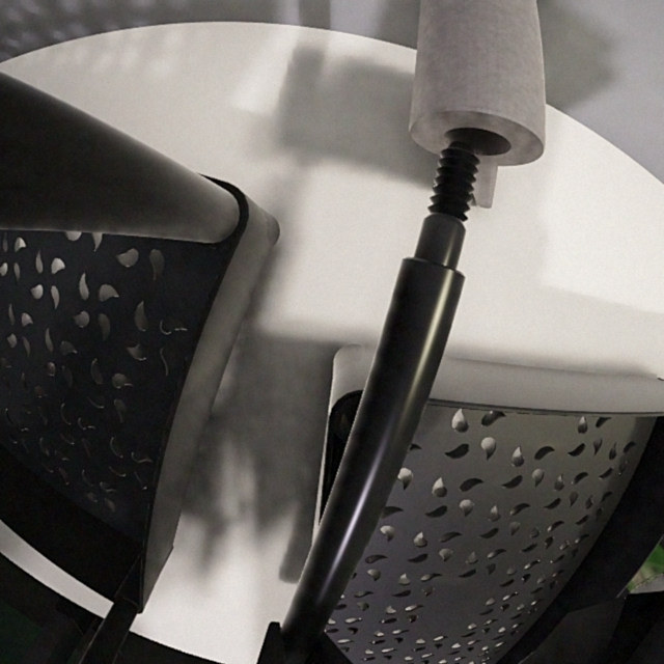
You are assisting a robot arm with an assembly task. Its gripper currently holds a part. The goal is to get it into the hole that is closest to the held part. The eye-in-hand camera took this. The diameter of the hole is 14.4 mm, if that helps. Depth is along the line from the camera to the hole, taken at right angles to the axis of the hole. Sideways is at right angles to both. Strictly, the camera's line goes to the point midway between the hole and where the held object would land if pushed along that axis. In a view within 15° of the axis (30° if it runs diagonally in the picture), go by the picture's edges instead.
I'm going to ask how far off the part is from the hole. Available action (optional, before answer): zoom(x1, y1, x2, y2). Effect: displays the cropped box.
zoom(270, 20, 580, 330)
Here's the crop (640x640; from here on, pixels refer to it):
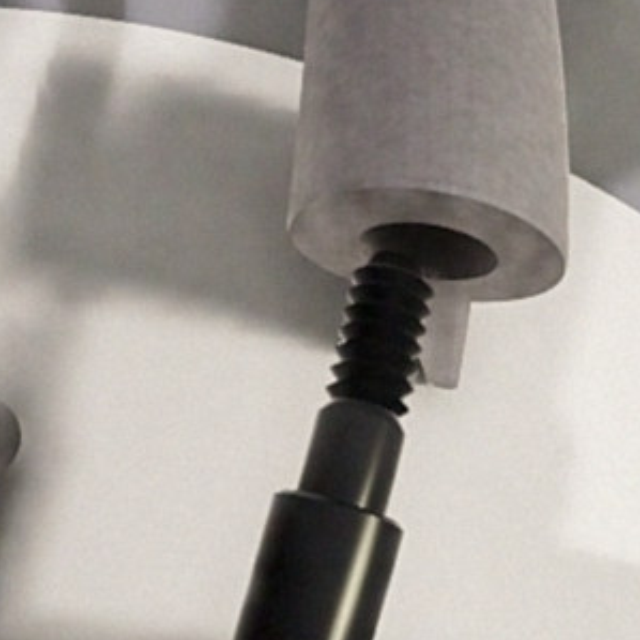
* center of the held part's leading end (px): (396, 264)
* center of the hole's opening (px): (427, 253)
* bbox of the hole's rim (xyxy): [356, 222, 497, 280]
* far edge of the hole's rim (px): (424, 277)
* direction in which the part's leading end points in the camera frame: [0.26, -0.95, -0.16]
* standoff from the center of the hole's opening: 2.7 mm
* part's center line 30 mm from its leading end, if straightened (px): (356, 567)
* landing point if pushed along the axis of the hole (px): (399, 239)
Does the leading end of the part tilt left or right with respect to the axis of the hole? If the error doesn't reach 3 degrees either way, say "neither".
right
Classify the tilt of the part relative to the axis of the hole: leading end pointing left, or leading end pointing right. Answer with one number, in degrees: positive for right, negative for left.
+5
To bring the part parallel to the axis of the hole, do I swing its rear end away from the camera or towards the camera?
away
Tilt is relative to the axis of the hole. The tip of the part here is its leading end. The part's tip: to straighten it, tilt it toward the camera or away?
Toward, by 5°.
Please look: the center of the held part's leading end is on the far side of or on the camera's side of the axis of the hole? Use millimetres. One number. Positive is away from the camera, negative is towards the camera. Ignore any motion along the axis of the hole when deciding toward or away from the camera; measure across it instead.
-2.5
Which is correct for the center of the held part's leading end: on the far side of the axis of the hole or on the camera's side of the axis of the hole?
camera's side
